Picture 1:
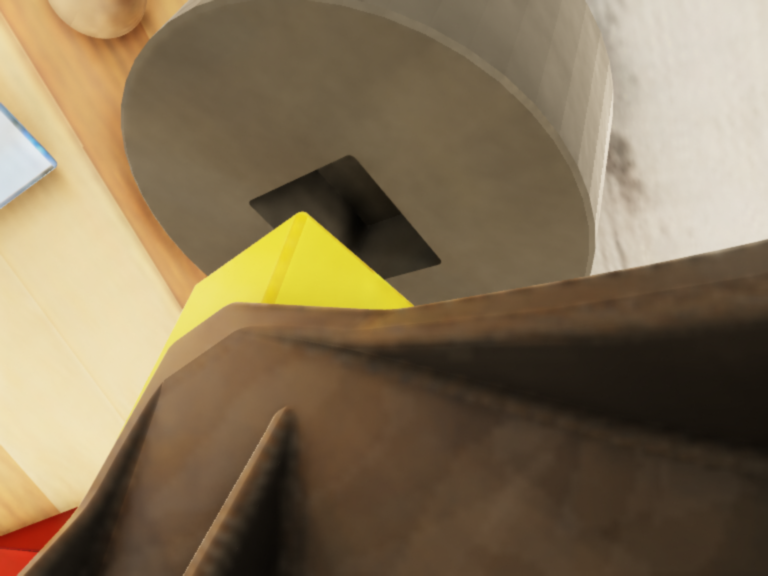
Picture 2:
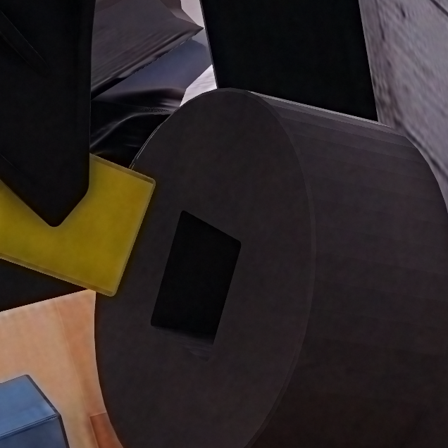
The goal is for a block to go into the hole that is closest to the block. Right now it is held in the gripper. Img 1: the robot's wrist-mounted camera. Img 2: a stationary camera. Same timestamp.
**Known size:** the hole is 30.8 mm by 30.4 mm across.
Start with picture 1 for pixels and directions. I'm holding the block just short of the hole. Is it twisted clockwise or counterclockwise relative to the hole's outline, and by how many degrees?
Counterclockwise, 6.1 degrees.
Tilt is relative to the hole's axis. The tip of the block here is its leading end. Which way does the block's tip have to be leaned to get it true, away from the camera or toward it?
Toward
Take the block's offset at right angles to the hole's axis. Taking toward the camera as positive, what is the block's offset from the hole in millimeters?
10 mm
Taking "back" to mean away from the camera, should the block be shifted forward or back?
back
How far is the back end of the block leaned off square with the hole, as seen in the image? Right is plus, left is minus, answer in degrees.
5.5°
